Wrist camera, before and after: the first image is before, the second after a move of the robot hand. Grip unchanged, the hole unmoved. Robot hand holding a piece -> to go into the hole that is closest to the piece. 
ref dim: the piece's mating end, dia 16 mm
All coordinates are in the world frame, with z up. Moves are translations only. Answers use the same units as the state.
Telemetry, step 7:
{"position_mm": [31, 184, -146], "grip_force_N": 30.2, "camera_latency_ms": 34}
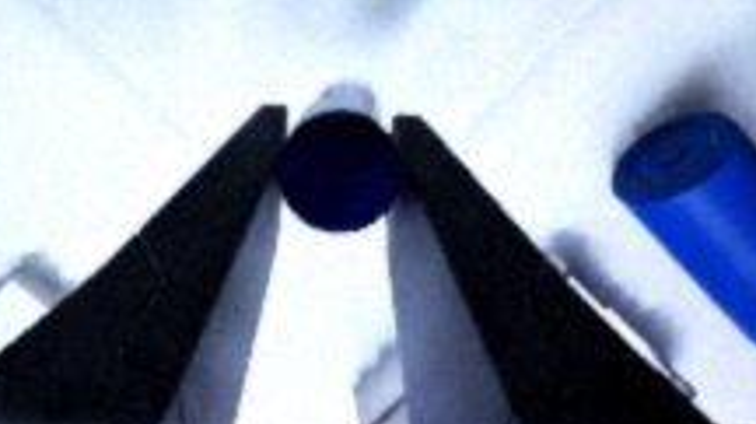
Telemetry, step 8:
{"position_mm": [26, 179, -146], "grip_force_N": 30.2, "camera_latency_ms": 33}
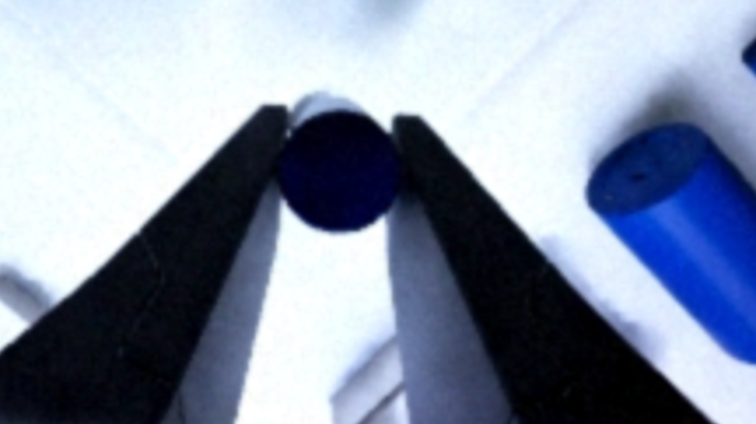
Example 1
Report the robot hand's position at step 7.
[31, 184, -146]
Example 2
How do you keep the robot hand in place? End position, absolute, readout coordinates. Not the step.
[26, 179, -146]
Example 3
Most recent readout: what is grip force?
30.2 N
